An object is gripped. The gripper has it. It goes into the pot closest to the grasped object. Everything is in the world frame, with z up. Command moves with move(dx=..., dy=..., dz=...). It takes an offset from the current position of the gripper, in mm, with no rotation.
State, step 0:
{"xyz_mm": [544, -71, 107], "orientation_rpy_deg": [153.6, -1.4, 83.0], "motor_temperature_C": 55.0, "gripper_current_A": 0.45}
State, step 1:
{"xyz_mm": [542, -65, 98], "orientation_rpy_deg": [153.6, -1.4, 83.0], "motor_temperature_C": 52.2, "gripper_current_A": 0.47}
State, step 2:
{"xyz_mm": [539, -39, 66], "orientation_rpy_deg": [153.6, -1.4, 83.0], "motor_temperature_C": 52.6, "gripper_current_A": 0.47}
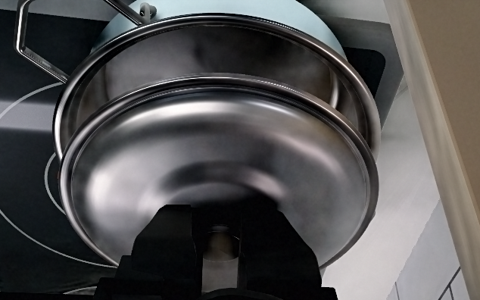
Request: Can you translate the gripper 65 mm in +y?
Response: move(dx=0, dy=65, dz=0)
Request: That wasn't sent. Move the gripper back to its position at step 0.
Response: move(dx=5, dy=-32, dz=41)
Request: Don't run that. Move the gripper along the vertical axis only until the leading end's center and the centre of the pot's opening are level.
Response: move(dx=0, dy=0, dz=-19)
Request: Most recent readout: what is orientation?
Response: [153.6, -1.4, 83.0]
